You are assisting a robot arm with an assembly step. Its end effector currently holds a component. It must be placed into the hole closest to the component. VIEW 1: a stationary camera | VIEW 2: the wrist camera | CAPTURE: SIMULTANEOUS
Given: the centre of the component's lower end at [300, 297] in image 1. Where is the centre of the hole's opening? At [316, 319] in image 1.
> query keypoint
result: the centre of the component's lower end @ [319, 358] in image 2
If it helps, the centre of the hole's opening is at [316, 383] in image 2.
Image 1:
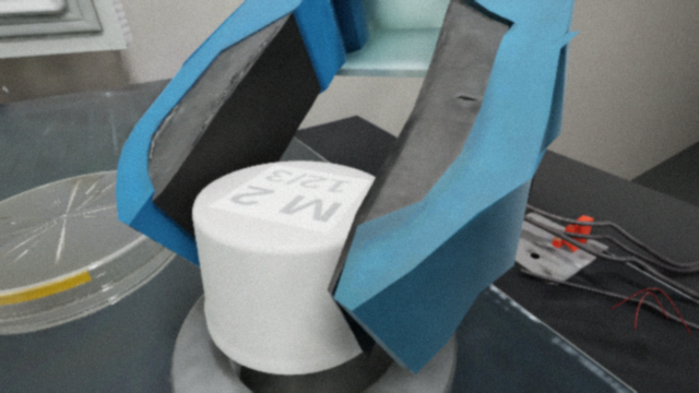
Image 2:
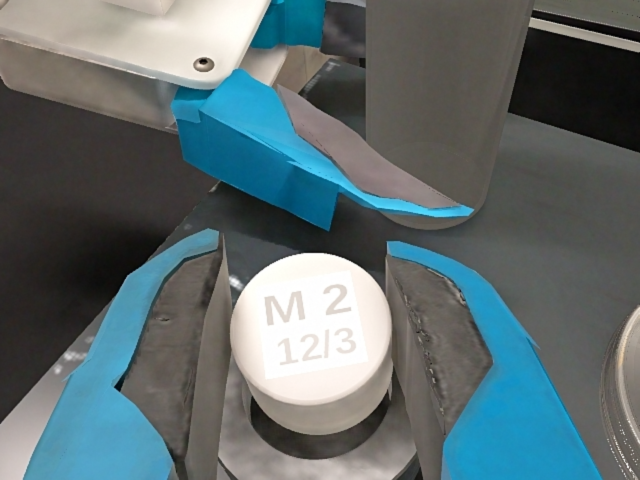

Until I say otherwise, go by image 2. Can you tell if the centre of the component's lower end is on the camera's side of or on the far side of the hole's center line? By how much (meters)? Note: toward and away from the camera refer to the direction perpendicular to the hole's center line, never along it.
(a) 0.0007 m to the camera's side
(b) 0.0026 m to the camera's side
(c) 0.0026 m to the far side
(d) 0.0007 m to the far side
c
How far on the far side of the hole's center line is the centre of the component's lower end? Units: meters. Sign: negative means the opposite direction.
0.0026
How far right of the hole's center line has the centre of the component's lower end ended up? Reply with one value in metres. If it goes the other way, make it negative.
0.0018
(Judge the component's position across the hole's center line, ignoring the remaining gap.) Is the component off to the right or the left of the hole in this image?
The right
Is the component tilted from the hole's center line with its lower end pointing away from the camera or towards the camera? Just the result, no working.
Away
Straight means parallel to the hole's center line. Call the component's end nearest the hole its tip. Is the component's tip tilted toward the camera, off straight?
No.
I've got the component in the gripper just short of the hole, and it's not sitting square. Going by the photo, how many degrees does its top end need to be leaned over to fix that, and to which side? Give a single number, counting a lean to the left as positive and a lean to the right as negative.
-2°
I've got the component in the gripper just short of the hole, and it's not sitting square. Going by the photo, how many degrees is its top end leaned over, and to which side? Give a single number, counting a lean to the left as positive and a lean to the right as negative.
2°
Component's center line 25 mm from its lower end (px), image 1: [297, 201]
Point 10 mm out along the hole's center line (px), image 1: [312, 291]
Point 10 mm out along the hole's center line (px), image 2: [313, 368]
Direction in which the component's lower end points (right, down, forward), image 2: [0.08, 0.50, 0.86]
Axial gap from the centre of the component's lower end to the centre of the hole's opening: 0.0101 m
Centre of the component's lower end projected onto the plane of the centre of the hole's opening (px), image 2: [321, 373]
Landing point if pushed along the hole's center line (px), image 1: [305, 326]
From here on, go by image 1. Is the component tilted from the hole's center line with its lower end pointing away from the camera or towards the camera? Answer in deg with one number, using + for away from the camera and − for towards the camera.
-4
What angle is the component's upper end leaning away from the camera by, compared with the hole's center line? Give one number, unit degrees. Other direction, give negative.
4
